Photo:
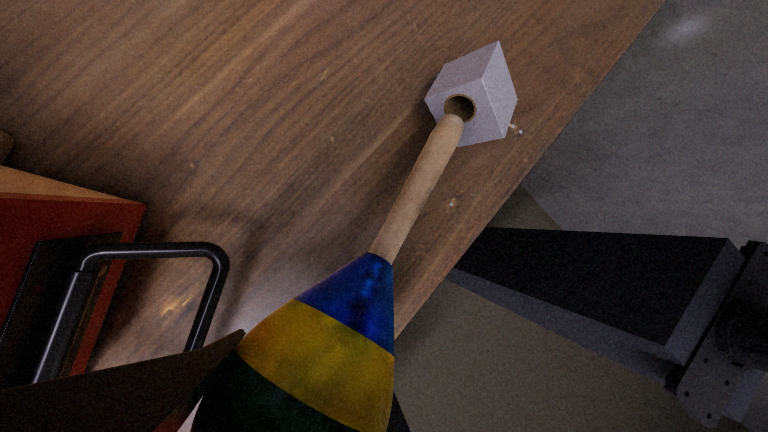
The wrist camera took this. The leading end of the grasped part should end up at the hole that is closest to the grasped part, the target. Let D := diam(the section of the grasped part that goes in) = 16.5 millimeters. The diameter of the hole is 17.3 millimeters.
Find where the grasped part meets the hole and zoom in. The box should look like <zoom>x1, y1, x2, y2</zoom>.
<zoom>400, 80, 550, 230</zoom>
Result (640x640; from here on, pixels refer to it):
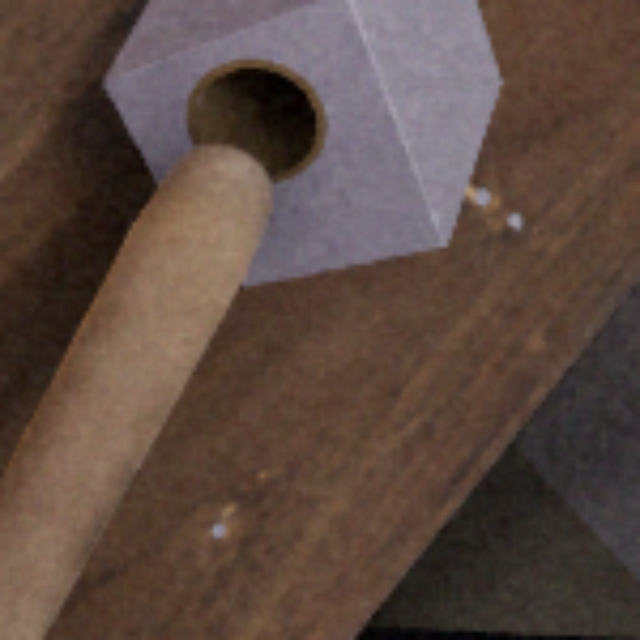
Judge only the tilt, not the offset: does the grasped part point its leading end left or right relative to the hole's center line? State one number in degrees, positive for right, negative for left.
+2
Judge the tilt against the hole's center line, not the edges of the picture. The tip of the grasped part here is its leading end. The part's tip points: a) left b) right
b
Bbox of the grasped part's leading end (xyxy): [180, 137, 275, 221]
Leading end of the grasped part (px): [226, 180]
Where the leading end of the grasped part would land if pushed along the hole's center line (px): [242, 148]
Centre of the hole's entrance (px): [254, 124]
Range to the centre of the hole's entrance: 18.2 cm
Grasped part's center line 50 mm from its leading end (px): [91, 431]
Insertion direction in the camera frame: [0.42, -0.79, 0.45]
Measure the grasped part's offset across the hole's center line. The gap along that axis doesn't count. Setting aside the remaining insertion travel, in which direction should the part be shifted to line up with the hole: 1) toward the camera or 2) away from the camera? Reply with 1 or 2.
1
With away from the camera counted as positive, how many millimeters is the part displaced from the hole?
4.4 mm
